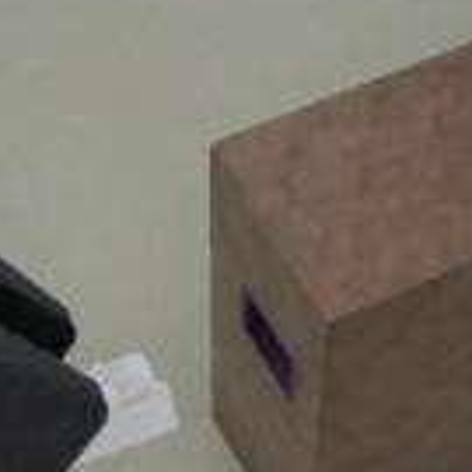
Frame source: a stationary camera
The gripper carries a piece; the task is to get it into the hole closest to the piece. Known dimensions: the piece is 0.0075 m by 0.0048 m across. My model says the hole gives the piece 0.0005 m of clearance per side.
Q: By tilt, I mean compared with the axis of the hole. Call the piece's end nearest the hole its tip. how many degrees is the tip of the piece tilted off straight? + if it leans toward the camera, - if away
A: +6°
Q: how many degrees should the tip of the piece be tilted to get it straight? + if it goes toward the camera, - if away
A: -6°
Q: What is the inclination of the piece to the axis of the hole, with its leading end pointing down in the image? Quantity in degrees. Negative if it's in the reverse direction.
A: 2
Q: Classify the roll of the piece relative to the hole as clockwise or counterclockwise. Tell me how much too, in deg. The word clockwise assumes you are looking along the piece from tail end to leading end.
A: 18 degrees counterclockwise
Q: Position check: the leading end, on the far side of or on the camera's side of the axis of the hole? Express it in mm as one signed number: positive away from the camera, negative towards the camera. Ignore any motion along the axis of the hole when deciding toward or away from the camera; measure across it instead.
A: 0.3
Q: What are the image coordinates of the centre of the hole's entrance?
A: [267, 344]
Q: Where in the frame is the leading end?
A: [162, 385]
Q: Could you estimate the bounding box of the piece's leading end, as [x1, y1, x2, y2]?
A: [147, 349, 179, 426]
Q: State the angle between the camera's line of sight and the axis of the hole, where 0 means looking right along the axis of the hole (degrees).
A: 73
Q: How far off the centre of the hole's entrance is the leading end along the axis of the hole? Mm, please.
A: 10.5 mm
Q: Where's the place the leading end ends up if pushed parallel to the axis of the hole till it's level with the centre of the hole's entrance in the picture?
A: [265, 341]
